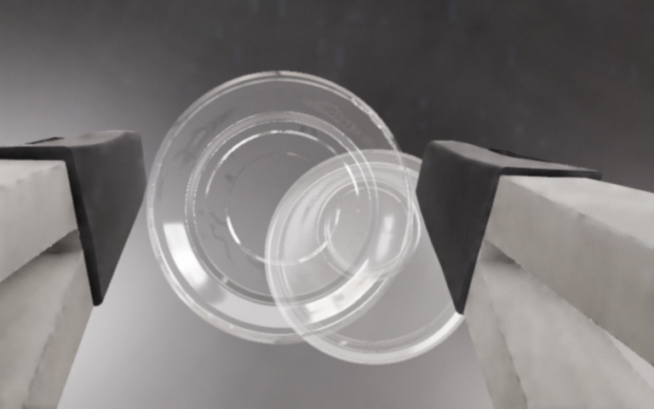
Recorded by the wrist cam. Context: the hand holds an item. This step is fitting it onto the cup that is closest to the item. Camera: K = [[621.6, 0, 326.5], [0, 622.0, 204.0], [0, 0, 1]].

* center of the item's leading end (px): (282, 207)
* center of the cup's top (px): (374, 260)
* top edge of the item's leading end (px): (280, 71)
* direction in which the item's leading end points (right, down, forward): [-0.08, 0.00, 1.00]
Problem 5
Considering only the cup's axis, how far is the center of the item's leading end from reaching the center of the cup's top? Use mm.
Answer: Can't tell exactly from nearly end-on: probably 10 to 24 mm. A look from the side would help.
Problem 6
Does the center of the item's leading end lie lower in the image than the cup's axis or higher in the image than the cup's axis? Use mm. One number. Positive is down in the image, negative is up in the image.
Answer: -12.3
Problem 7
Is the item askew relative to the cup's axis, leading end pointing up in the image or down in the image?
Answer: down
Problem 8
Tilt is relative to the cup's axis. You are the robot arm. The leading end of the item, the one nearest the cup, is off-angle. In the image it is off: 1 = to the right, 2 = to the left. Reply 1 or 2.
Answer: 2
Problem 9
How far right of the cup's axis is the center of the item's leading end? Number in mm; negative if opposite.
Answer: -16.9
